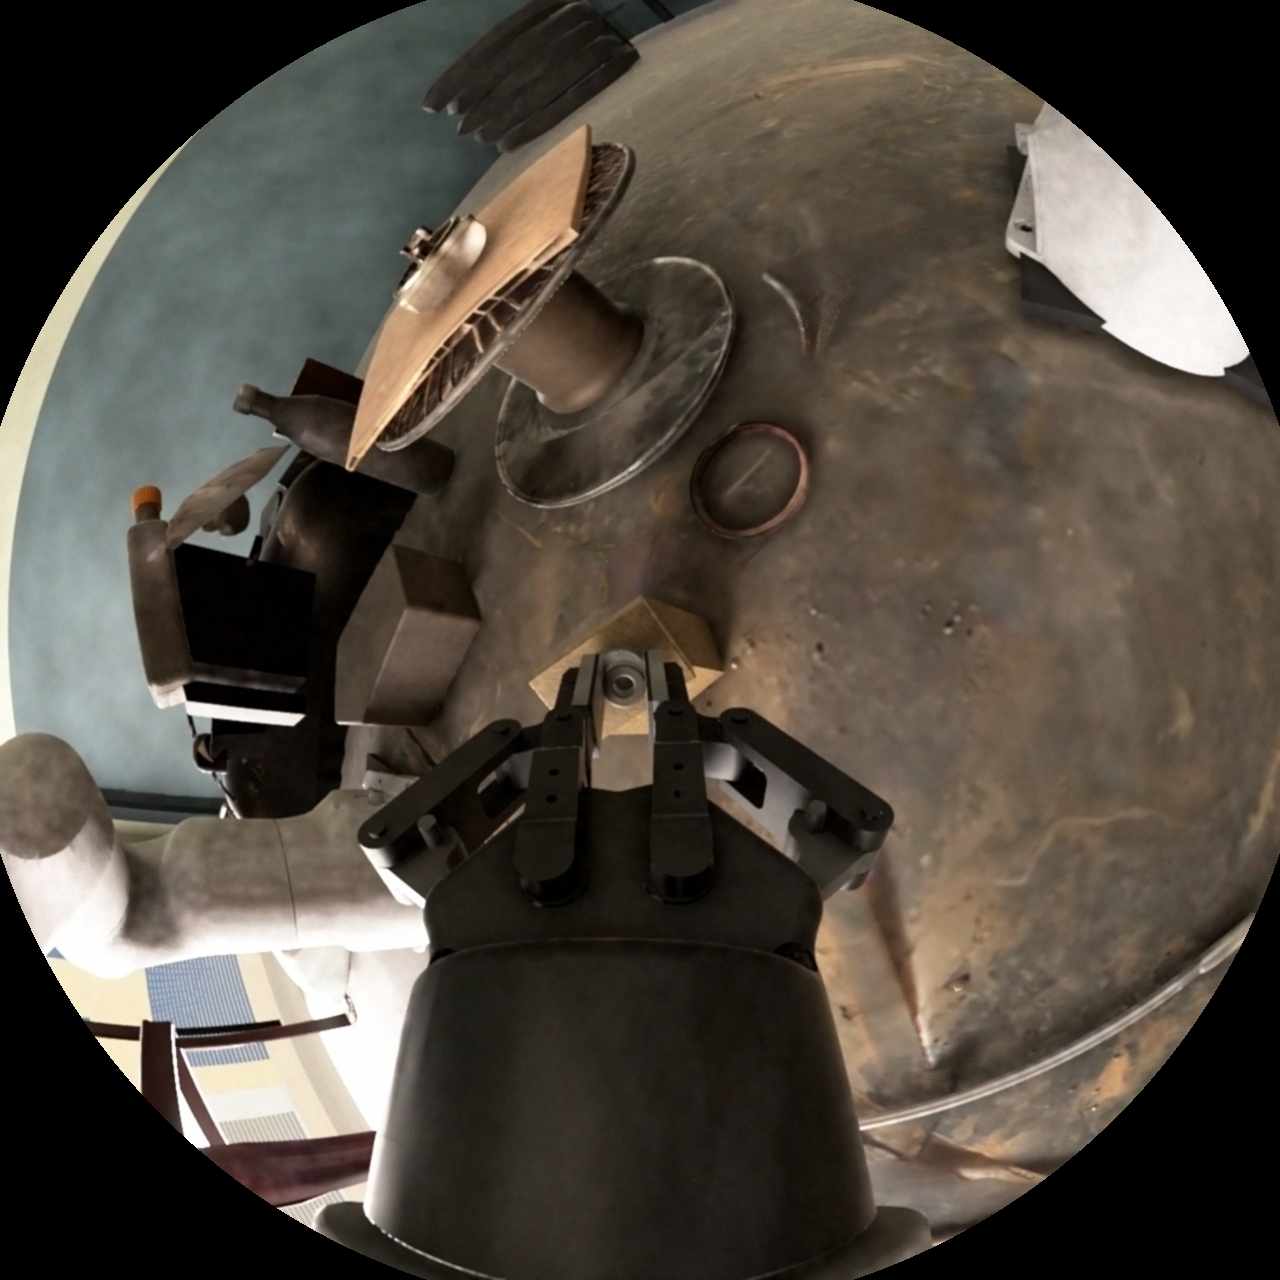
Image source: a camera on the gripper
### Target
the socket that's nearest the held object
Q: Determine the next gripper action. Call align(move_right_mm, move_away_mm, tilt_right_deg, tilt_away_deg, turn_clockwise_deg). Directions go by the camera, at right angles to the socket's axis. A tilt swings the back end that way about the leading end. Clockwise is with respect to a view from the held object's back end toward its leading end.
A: align(-1.6, -0.2, 1, 7, 0)

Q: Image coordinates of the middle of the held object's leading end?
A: [624, 680]

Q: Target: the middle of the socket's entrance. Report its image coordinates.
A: [621, 675]

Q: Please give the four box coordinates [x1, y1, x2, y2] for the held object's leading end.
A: [603, 659, 646, 701]

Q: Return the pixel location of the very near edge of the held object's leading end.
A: [626, 659]

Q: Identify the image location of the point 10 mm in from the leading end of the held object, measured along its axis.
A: [623, 686]

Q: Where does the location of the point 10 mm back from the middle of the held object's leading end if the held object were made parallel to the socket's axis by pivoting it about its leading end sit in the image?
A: [623, 689]

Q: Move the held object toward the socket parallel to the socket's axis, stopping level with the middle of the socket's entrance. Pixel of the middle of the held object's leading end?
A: [624, 676]

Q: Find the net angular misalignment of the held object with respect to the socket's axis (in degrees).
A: 8

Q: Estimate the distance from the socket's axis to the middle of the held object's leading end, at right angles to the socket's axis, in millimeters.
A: 1.6
